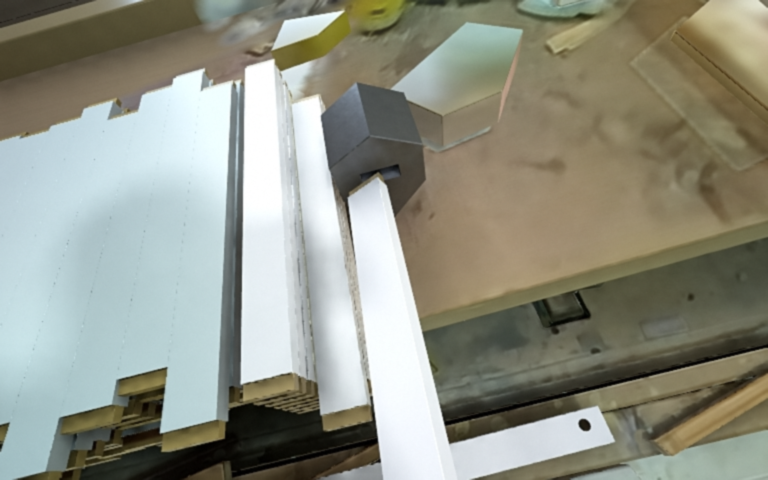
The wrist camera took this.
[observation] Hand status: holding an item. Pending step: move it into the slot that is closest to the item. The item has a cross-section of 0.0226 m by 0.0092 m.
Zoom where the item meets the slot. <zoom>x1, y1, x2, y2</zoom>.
<zoom>260, 130, 450, 320</zoom>
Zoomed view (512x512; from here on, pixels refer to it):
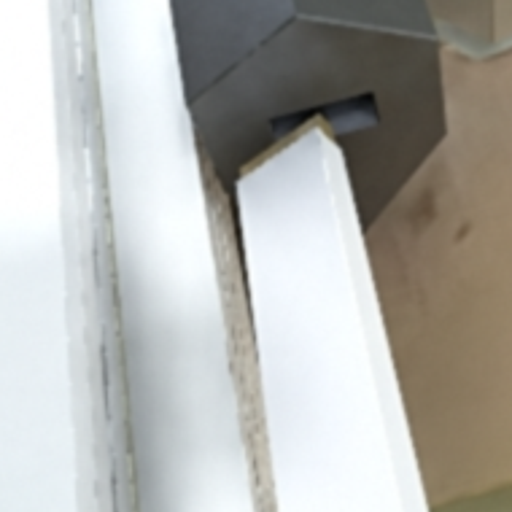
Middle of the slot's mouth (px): (324, 121)
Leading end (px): (284, 147)
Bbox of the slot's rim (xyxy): [266, 91, 379, 150]
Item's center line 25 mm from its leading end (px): (299, 224)
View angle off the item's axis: 40°
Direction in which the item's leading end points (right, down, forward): [-0.15, -0.74, 0.65]
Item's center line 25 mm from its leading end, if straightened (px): (304, 236)
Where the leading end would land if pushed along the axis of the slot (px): (282, 135)

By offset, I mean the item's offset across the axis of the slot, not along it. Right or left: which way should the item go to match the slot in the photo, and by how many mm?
Right, 10 mm

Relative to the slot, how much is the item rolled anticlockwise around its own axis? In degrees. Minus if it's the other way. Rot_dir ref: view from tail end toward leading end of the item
+26

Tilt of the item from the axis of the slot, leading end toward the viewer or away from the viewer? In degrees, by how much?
Away, 9°

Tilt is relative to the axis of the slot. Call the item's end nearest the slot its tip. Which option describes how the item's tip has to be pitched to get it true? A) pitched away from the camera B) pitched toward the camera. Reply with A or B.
B

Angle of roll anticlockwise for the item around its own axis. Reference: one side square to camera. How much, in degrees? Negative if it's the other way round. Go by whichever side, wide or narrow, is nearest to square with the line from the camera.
+31

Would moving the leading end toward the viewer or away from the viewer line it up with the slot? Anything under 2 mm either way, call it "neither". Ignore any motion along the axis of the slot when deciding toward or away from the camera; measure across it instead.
neither

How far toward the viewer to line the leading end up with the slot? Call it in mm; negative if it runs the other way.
+1
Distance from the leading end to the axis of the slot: 10 mm
